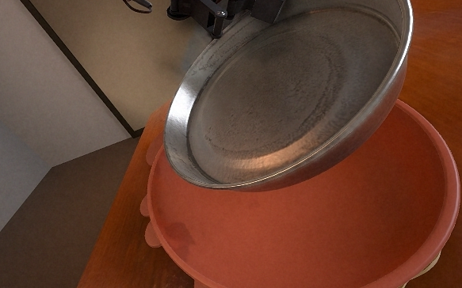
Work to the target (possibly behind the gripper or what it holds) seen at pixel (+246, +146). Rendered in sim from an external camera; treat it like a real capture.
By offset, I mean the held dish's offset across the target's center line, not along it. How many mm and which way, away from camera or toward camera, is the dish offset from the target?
17 mm away from the camera.
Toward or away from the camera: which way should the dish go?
Toward the camera
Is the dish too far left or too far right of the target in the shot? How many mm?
Right, 20 mm
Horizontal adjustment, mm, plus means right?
-20 mm
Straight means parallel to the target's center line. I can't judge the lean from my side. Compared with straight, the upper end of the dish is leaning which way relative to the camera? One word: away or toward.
toward
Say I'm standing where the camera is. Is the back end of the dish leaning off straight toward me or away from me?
Toward
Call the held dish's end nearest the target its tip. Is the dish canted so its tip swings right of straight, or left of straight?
Right
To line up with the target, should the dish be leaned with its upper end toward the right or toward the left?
Its upper end should be leaned toward the right.
